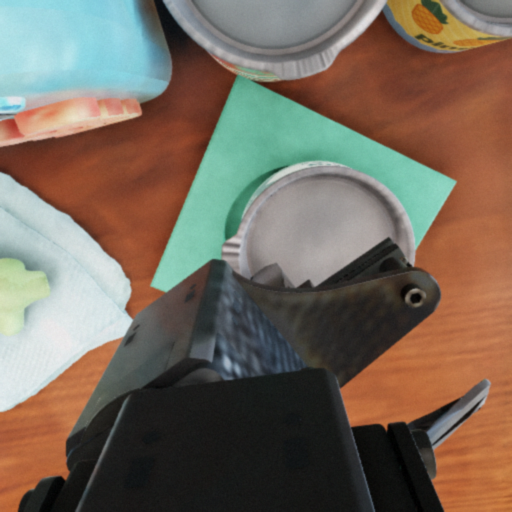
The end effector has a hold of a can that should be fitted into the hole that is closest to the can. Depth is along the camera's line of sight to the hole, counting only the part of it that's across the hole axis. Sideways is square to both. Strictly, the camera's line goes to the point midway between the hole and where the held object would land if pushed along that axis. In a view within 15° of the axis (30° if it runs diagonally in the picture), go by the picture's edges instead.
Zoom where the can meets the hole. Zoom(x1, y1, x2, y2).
zoom(160, 60, 440, 340)
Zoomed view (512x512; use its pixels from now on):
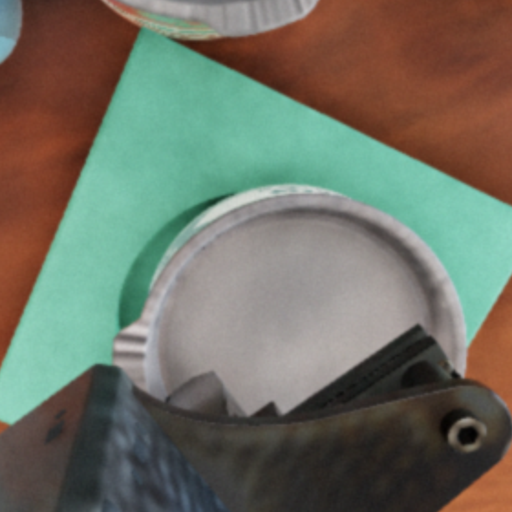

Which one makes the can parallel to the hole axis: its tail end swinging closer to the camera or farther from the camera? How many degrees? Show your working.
Leading end at [283, 325]
20 mm back along its center line: [294, 348]
If it were straight, that would be at [295, 352]
The difference has a component of 3.9 px closer to the camera
At about 4.42 px/mm, that's 3.9 / 4.42 = 0.9 mm
Its tail end leans asin(0.9 / 20) = 3° that way, so its leading end points farther from the camera
So: 3 deg farther

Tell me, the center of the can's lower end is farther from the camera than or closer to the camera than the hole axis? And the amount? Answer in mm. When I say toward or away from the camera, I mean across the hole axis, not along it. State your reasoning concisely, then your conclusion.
Leading end at [283, 325], hole at [252, 330]
Gap along the axis ≈ 7.5 mm
Pushed straight in, it lands at [279, 316]
Its miss has a component of 2.9 px closer to the camera
Scale that way ≈ 3.89 px/mm
Offset = 2.9 / 3.89 = 0.7 mm
So: 0.7 mm closer
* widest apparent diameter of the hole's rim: 275 px
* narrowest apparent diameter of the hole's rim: 260 px
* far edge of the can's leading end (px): [327, 446]
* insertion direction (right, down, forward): [0.00, -0.32, 0.95]
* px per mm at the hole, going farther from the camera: 3.9
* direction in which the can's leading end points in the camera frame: [0.01, -0.28, 0.96]
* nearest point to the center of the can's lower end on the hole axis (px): [255, 339]
